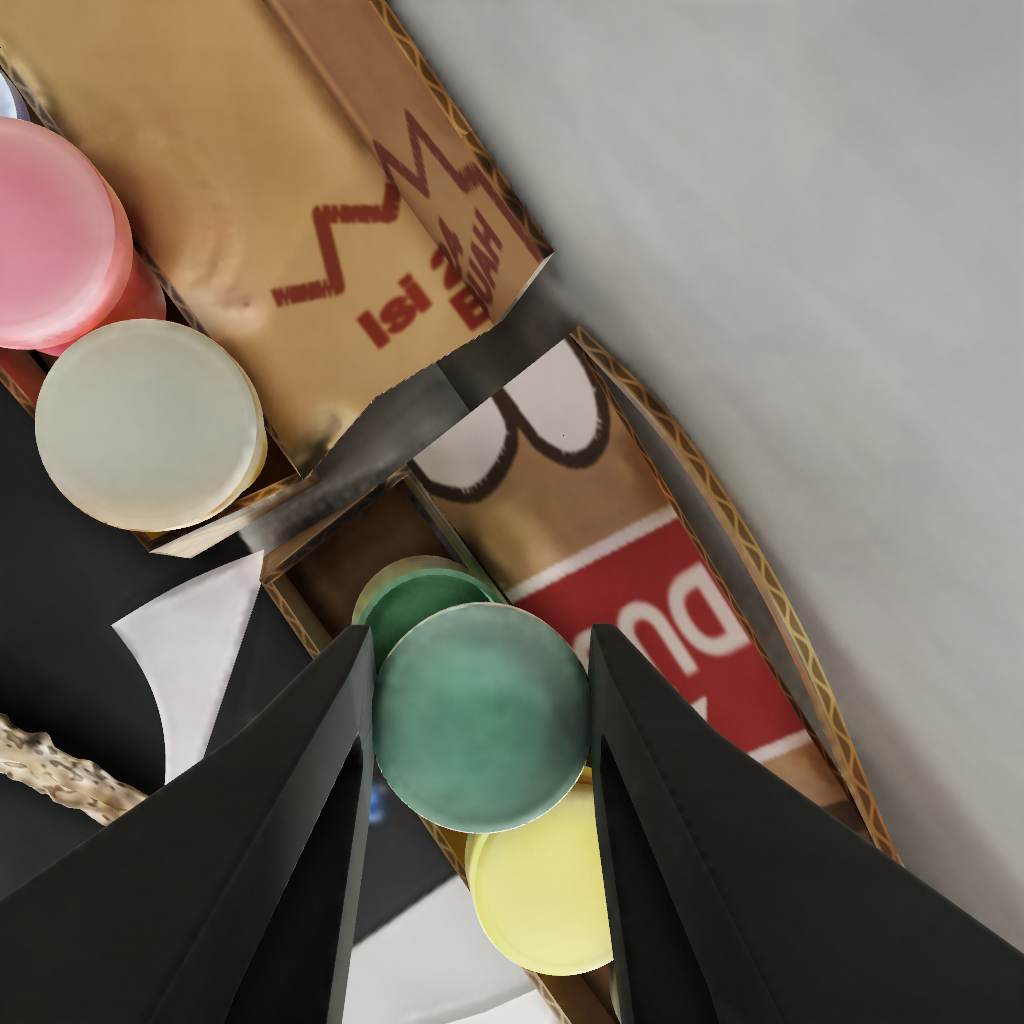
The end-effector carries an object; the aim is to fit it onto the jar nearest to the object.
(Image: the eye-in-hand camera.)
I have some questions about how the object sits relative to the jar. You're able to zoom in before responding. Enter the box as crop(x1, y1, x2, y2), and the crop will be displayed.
crop(310, 500, 700, 890)
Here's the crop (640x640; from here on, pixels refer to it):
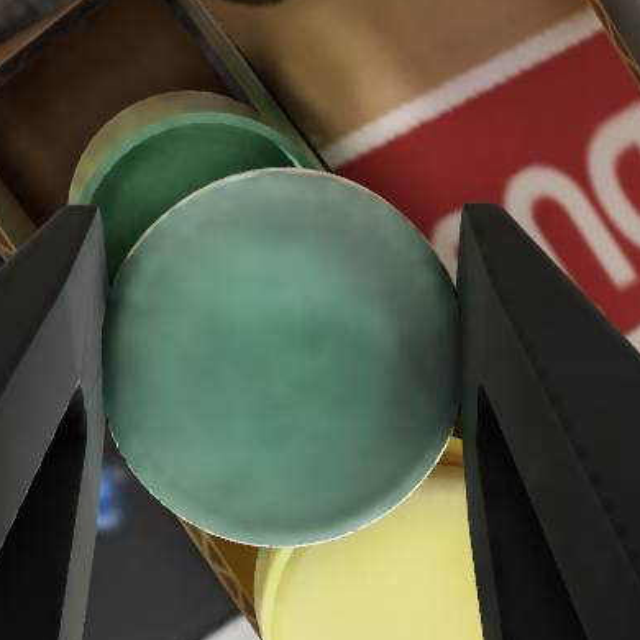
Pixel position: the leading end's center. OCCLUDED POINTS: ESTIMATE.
(283, 341)
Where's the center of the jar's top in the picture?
(206, 247)
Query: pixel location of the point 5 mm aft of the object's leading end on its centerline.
(283, 350)
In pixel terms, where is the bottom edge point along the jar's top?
(206, 382)
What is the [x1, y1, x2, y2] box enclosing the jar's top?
[68, 112, 339, 381]
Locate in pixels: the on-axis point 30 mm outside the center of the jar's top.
(240, 317)
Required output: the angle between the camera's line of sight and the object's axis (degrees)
9 degrees
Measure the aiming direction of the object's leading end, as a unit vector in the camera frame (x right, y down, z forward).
[-0.03, 0.07, 1.00]
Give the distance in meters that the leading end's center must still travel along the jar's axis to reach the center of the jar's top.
Unclear when looking along the axis: probably 0.0040 to 0.0180 m. A look from the side would settle it.
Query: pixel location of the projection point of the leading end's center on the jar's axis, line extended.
(214, 263)
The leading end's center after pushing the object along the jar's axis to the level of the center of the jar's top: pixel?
(271, 320)
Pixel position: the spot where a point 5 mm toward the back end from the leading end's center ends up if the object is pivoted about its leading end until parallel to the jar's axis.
(291, 355)
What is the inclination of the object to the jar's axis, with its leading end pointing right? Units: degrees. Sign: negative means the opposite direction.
8
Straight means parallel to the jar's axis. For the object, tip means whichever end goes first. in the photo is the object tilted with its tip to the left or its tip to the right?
right
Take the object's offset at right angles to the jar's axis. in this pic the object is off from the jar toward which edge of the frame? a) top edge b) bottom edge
b
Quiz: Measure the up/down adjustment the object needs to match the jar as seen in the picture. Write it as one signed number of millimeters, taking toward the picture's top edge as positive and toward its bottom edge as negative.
+7.1 mm
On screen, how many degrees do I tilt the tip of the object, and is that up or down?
5°, up
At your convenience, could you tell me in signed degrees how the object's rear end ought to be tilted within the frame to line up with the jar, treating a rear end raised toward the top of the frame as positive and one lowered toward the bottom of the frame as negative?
-5°
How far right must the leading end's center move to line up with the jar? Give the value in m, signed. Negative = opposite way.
-0.0061
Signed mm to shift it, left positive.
6.1 mm
